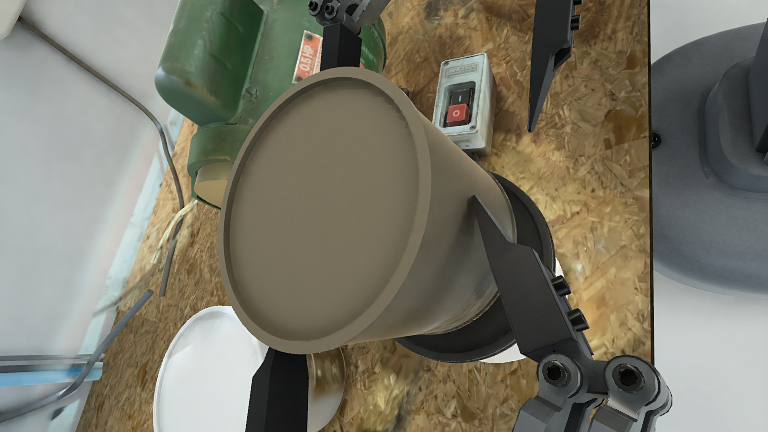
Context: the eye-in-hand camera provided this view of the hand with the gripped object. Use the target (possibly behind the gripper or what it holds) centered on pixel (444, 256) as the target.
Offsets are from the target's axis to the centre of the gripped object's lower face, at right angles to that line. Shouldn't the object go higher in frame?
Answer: No
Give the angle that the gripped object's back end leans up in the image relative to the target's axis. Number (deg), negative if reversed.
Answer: -5
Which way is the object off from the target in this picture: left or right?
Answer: left
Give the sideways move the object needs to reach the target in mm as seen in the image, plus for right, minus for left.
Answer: +6.8 mm
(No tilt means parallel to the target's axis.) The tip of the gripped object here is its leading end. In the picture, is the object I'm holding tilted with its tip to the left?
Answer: No
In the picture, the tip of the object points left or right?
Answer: right
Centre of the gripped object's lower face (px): (422, 239)
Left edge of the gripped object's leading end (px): (352, 251)
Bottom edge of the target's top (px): (450, 352)
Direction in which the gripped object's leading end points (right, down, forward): [0.56, 0.20, 0.80]
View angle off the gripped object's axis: 29°
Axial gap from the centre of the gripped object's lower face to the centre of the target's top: 17.9 mm
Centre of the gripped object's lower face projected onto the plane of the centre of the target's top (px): (433, 246)
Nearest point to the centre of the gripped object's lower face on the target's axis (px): (434, 249)
